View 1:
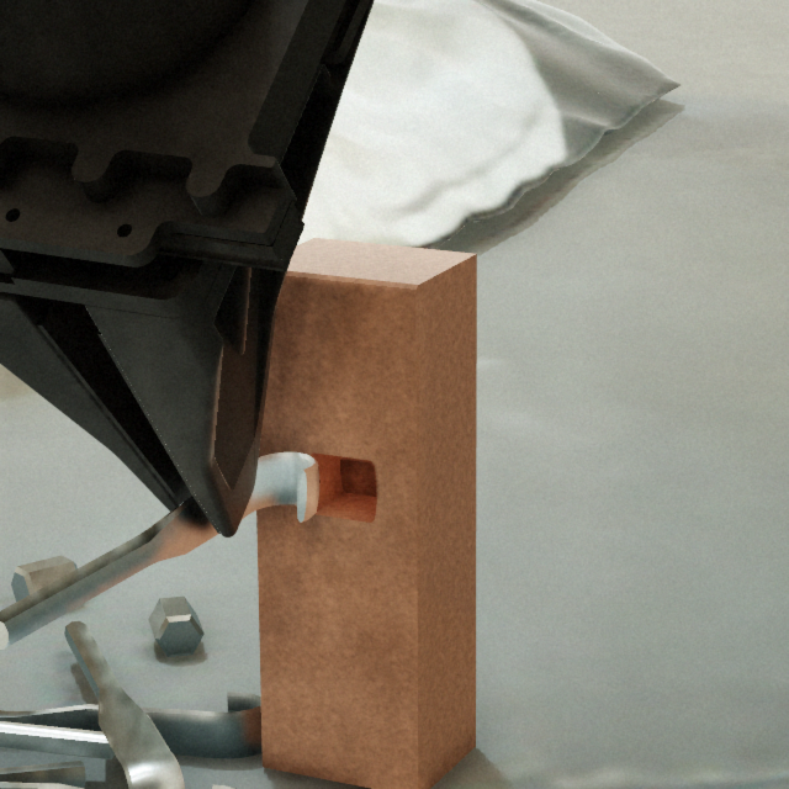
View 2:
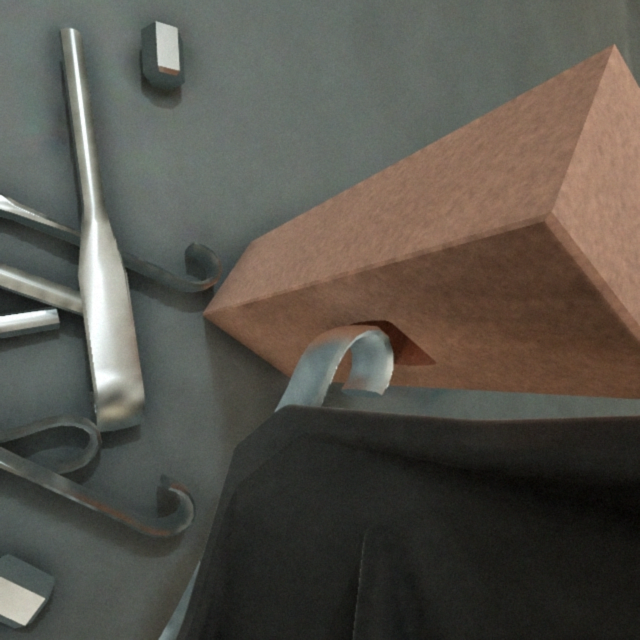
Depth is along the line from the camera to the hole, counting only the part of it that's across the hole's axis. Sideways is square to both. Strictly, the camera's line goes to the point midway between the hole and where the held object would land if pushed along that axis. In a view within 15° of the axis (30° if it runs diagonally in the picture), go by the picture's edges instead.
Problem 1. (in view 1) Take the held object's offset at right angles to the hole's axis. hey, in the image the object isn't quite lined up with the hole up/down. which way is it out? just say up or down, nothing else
up
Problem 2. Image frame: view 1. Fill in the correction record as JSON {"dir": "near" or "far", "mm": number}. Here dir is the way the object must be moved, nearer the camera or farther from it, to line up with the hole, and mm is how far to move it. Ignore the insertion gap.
{"dir": "near", "mm": 5}
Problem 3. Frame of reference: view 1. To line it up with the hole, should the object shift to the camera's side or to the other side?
the camera's side
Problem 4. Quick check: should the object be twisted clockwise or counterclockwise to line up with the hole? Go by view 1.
counterclockwise
